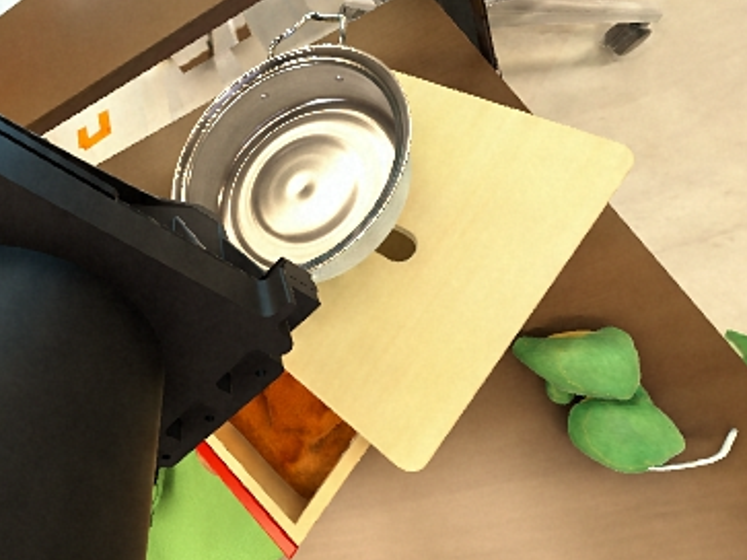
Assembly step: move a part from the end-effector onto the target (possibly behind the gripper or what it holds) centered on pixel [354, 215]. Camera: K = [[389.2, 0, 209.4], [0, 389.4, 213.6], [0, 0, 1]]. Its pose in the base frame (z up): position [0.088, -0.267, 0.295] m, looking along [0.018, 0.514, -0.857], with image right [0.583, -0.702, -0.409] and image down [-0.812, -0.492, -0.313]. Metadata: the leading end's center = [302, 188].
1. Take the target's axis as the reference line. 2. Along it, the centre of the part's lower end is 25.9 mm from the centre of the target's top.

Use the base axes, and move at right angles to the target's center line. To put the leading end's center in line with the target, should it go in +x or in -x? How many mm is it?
+x, 6.4 mm

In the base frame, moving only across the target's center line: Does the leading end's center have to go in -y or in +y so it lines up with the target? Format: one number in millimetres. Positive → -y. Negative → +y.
+18.2

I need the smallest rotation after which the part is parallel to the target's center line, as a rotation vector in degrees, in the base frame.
[14, 4, 0]

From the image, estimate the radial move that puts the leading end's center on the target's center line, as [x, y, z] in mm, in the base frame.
[6.4, -18.2, 0.0]

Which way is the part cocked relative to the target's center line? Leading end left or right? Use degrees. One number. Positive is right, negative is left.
+11.3

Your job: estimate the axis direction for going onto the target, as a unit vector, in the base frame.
[0.00, 0.00, -1.00]

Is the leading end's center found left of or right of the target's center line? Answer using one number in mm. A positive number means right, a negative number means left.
-15.8

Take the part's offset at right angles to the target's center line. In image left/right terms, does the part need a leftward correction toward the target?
No

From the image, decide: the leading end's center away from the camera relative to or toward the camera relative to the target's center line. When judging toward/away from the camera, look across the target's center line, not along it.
away

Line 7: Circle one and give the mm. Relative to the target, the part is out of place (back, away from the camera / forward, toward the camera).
Back, away from the camera, 11.2 mm

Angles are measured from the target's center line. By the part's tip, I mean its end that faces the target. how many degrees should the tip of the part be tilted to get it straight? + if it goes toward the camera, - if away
-9.3°

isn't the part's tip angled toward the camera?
yes

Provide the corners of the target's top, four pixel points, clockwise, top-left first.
[314, 43], [646, 149], [415, 482], [159, 259]

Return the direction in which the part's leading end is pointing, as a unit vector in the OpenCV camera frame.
[0.61, 0.37, 0.71]

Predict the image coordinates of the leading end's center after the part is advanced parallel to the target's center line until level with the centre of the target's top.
[313, 208]

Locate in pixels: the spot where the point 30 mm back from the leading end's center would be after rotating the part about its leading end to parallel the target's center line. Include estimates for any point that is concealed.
[286, 158]
